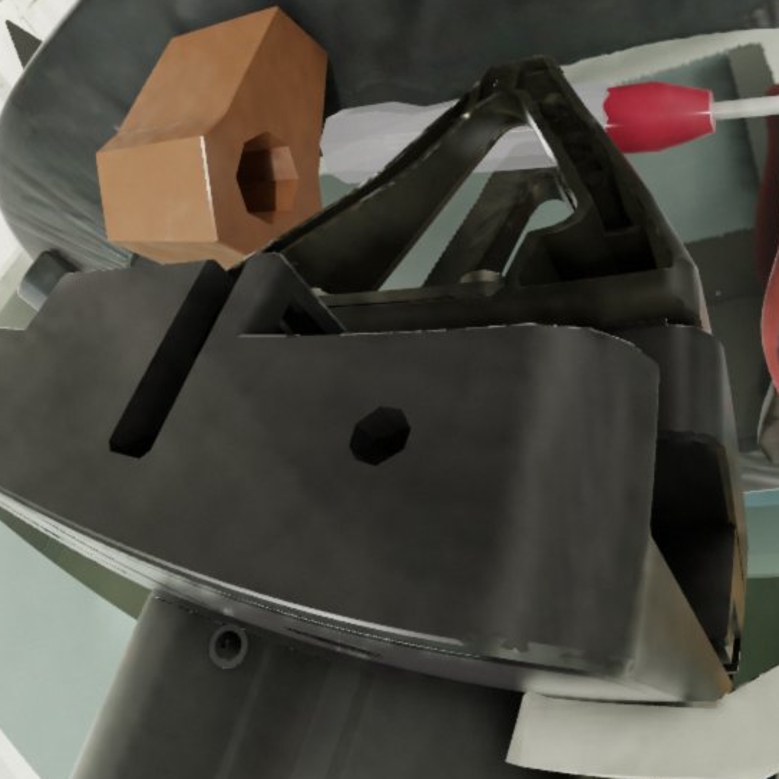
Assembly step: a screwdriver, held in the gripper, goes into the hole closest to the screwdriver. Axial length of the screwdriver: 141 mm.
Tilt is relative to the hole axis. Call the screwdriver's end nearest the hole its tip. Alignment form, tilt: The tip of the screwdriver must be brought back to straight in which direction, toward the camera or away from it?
The tip must be brought back 6° toward the camera.

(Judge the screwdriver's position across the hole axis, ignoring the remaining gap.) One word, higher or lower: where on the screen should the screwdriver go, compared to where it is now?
lower

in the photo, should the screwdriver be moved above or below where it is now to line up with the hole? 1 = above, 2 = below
2

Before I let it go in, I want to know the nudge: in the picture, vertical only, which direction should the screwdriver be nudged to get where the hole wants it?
Down
